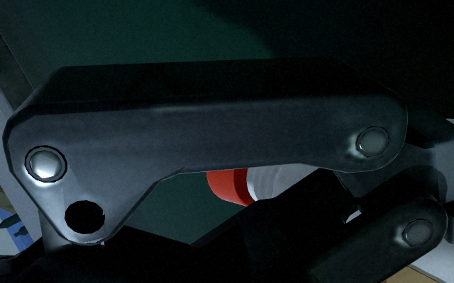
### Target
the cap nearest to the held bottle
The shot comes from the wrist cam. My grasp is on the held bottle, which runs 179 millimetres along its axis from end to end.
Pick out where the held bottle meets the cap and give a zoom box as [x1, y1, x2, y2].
[170, 50, 340, 220]
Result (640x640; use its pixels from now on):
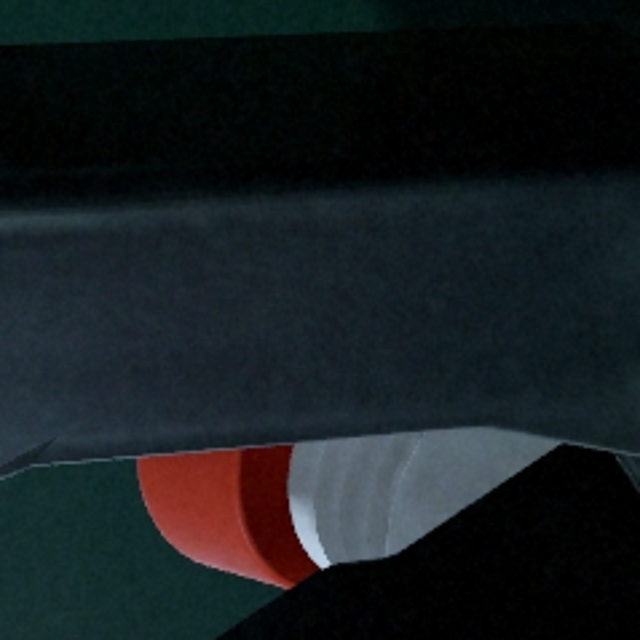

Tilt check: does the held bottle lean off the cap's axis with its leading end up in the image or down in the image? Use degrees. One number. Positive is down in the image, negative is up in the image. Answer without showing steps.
-8

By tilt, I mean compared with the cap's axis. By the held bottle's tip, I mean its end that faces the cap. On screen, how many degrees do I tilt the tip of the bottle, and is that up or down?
8°, down

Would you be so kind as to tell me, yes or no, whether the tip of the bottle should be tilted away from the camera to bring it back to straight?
No

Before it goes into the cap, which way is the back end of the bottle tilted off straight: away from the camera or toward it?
The back end is tilted 4° toward the camera.

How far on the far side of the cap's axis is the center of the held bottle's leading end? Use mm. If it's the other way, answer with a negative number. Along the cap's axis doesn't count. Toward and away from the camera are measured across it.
-9.3

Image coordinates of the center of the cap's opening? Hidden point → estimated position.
(333, 464)

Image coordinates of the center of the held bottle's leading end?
(375, 460)

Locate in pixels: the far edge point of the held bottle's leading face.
(458, 477)

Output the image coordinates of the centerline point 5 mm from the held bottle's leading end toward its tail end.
(407, 474)

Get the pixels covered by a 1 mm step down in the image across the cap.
9.1

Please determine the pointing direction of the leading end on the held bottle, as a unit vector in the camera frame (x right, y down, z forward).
[-0.56, -0.21, 0.80]

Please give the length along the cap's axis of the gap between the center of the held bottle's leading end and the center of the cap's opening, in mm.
15.3 mm

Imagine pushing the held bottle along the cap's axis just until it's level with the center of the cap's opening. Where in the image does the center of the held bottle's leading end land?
(274, 442)

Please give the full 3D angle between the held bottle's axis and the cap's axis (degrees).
9°
